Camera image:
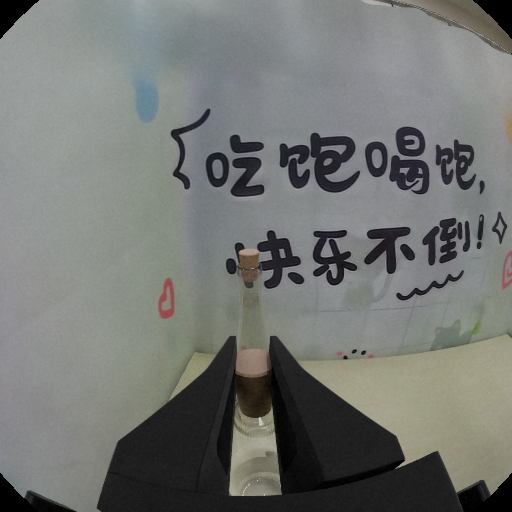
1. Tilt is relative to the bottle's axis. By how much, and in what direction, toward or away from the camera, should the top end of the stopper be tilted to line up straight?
9.2° toward the camera
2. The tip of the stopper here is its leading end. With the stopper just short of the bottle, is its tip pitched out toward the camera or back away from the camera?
Out toward the camera
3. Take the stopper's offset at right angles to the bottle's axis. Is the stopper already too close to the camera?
Yes
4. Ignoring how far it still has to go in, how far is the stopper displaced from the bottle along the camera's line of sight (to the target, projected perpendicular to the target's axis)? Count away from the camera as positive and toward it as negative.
-5 mm
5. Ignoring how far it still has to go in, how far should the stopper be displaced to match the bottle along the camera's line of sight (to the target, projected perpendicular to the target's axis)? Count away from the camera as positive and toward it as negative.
+5 mm
